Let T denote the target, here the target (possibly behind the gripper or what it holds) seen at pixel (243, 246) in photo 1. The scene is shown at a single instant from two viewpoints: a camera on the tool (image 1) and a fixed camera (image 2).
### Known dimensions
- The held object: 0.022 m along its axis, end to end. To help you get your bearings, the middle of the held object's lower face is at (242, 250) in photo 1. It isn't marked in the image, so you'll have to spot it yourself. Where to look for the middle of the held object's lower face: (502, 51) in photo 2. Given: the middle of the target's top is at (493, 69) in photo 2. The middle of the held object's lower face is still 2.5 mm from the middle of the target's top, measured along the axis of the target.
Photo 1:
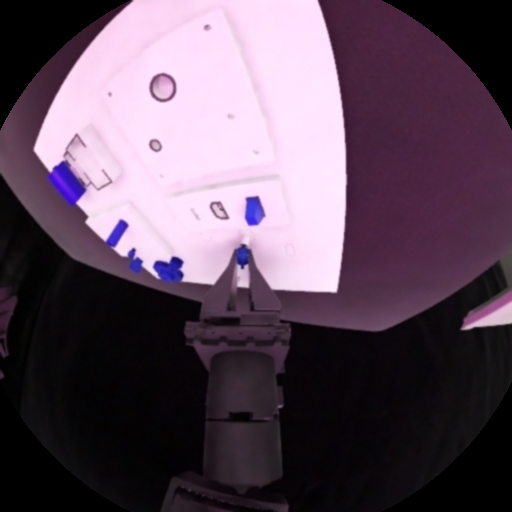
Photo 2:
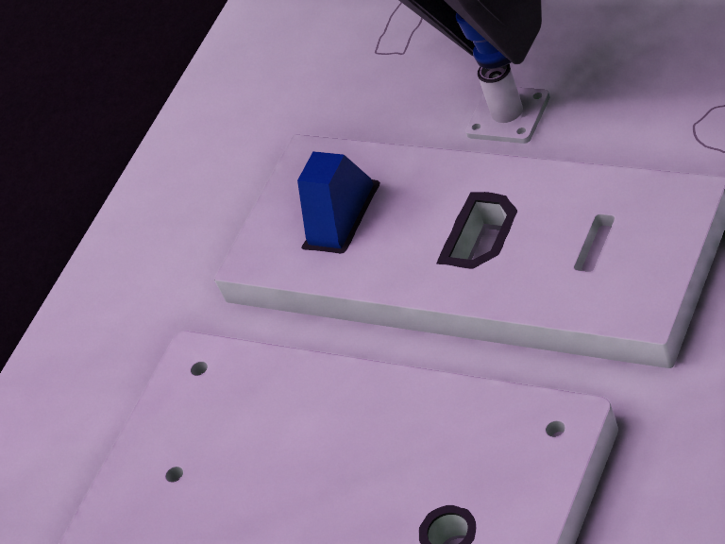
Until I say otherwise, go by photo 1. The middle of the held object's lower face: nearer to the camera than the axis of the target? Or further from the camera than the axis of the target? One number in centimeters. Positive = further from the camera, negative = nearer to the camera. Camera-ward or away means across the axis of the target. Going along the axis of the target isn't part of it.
0.41

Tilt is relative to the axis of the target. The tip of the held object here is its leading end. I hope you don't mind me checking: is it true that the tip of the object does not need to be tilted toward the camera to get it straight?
No

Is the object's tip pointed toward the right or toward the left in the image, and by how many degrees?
Toward the left, 12.4°

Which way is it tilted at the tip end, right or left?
left
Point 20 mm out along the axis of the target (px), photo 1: (238, 262)
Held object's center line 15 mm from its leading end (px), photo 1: (242, 262)
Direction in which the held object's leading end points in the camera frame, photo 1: [-0.01, -0.84, 0.54]
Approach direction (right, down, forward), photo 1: [0.21, -0.83, 0.52]
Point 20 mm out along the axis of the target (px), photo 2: (473, 9)
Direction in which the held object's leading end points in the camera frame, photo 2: [0.44, 0.70, 0.57]
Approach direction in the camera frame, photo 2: [0.28, 0.64, 0.71]
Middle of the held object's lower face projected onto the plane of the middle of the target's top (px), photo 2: (505, 59)
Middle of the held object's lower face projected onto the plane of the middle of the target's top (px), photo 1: (243, 248)

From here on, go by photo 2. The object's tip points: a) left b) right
b

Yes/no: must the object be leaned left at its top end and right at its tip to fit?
no
